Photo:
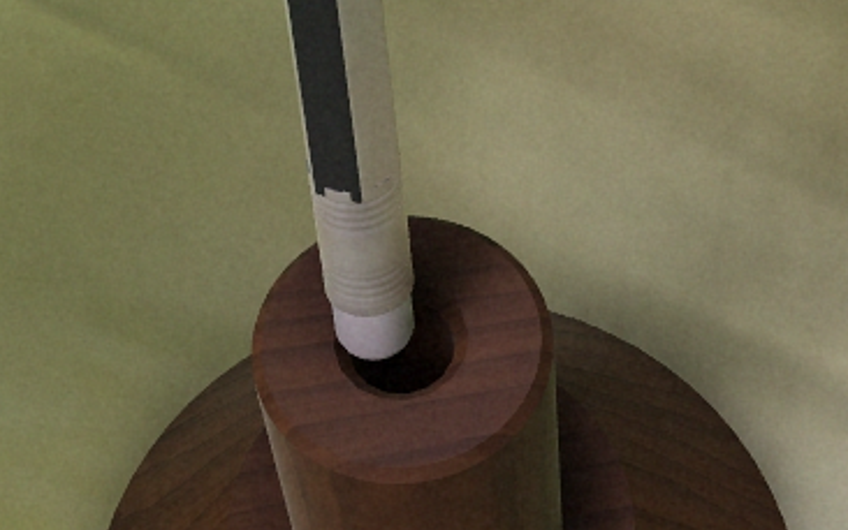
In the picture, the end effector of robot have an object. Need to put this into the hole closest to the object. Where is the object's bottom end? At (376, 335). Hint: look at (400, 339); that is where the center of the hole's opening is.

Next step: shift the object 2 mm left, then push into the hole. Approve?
No. That move goes the wrong way. Tilt the object's top 13° towards the camera, pivoting on its leading end. Shift the object 2 mm right. Then push it straight in.
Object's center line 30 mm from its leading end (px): (342, 76)
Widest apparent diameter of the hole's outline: 120 px
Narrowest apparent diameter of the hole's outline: 105 px
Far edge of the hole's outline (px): (392, 288)
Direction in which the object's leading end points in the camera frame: [0.11, 0.74, 0.67]
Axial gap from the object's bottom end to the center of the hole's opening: 2 mm
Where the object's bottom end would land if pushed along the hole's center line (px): (377, 344)
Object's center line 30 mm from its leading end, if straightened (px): (344, 143)
